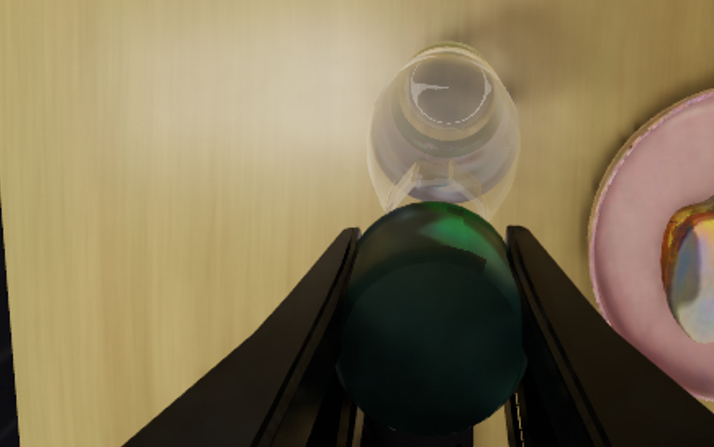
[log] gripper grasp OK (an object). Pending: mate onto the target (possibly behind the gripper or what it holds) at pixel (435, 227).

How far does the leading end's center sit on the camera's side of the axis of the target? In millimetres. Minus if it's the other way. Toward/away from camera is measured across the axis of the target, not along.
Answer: 0
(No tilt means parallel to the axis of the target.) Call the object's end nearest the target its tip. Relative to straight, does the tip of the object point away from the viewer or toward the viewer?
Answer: away
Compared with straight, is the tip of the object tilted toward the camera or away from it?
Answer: The tip is tilted 2° away from the camera.
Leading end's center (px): (430, 285)
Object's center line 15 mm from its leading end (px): (432, 335)
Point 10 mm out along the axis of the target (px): (433, 247)
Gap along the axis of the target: 25 mm
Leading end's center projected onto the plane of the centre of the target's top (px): (436, 226)
